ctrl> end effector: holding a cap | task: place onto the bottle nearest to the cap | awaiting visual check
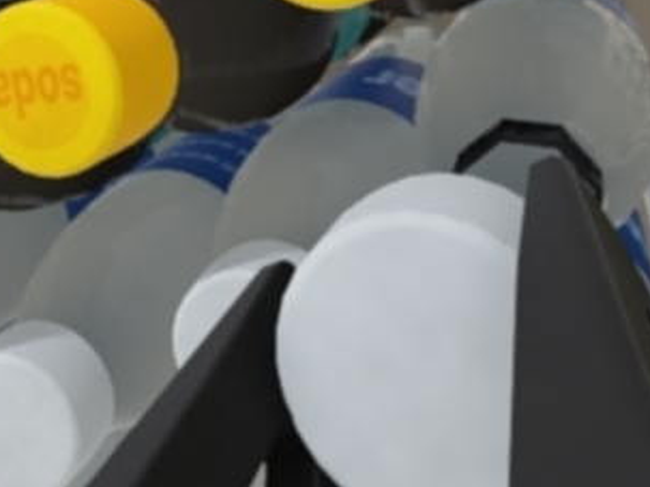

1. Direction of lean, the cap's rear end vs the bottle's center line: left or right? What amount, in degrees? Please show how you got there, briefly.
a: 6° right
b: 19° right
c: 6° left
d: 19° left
Leading end at (455, 316)
10 mm back along its center line: (428, 369)
If it were straight, that would be at (439, 378)
The difference has a component of 12.6 px left
At about 11.32 px/mm, that's 12.6 / 11.32 = 1.1 mm
Its rear end leans asin(1.1 / 10) = 6° that way, so its leading end points right
So: c

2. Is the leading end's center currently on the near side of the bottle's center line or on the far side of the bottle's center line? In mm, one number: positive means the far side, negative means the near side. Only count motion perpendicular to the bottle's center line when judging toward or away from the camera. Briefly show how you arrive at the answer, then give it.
Leading end at (455, 316), bottle at (524, 208)
Gap along the axis ≈ 43.9 mm
Pushed straight on, it lands at (494, 162)
Its miss has a component of 38.0 px to the near side
Scale that way ≈ 6.07 px/mm
Offset = 38.0 / 6.07 = 6.3 mm
So: -6.3

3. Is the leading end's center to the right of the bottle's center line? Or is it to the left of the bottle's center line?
Left

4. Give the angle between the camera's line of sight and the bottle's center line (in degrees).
24°
